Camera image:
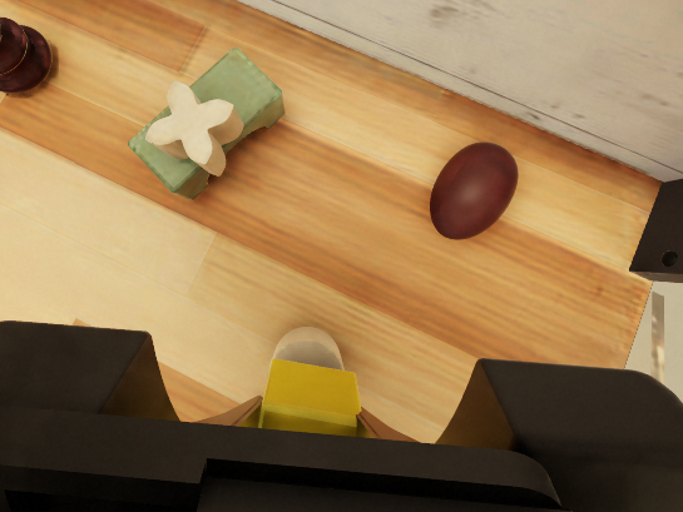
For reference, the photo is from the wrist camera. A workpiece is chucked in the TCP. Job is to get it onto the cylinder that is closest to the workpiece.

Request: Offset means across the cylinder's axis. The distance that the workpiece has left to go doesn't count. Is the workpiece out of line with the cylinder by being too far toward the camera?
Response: No
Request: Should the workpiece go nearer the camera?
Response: Yes
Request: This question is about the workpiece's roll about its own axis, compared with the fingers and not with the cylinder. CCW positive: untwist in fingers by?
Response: +5.6°
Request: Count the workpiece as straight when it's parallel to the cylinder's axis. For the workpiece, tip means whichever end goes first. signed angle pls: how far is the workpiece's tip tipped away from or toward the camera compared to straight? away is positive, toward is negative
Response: -12.5°
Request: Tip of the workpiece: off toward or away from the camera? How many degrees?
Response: Toward, 12.5°
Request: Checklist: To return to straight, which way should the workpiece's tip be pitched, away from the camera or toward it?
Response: The tip should be pitched 12.5° away from the camera.
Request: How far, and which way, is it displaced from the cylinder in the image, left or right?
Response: 0.9 mm right
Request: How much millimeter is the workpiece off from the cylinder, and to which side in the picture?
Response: 0.9 mm to the right
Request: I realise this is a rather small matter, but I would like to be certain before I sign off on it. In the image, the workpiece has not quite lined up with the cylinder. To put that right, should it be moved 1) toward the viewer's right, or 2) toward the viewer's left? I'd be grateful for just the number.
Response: 2
